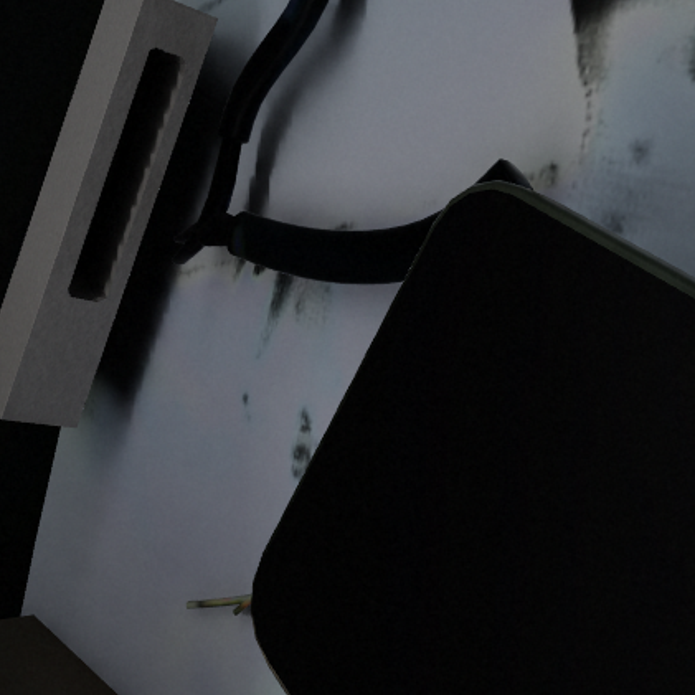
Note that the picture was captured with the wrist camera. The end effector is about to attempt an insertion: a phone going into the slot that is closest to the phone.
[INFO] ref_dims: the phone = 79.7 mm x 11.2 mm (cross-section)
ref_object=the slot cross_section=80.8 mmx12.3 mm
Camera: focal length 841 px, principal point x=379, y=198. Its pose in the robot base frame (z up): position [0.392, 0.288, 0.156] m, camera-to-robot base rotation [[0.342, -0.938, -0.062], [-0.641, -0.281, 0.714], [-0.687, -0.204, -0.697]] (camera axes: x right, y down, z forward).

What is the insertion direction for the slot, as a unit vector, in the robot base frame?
[0.00, 0.98, -0.22]
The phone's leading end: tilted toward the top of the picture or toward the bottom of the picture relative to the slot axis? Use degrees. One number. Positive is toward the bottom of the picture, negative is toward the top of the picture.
-12
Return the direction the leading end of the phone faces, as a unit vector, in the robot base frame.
[0.13, 0.99, 0.02]
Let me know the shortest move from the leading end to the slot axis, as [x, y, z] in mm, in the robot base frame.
[0.5, 0.4, 1.9]
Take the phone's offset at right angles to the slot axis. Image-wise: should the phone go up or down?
Up
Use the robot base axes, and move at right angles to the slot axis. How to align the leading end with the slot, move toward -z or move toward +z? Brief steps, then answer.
Move to the right ≈ -1.6 mm, along [0.39, -0.20, -0.90]
Move toward the bottom of the picture ≈ -1.2 mm, along [-0.92, -0.08, -0.38]
z: -1.6 × -0.9 + -1.2 × -0.38 = 1.9 mm
=> +z
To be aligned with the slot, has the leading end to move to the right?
no
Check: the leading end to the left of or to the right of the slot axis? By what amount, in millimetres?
right, 1.6 mm
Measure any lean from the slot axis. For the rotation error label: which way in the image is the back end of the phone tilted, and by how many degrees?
Right, 10°
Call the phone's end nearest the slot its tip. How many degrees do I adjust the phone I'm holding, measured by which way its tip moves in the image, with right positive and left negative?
10°
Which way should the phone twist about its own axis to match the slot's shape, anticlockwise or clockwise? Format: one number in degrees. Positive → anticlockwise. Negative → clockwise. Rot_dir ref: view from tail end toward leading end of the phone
3
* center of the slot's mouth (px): x=127, y=177
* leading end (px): x=363, y=394
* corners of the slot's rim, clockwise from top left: x=151, y=45, x=189, y=59, x=105, y=303, x=65, y=295
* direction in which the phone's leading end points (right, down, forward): [-0.60, -0.41, 0.68]
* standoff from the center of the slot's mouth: 154.3 mm
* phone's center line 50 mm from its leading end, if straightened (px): x=587, y=603
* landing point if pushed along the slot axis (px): x=133, y=180
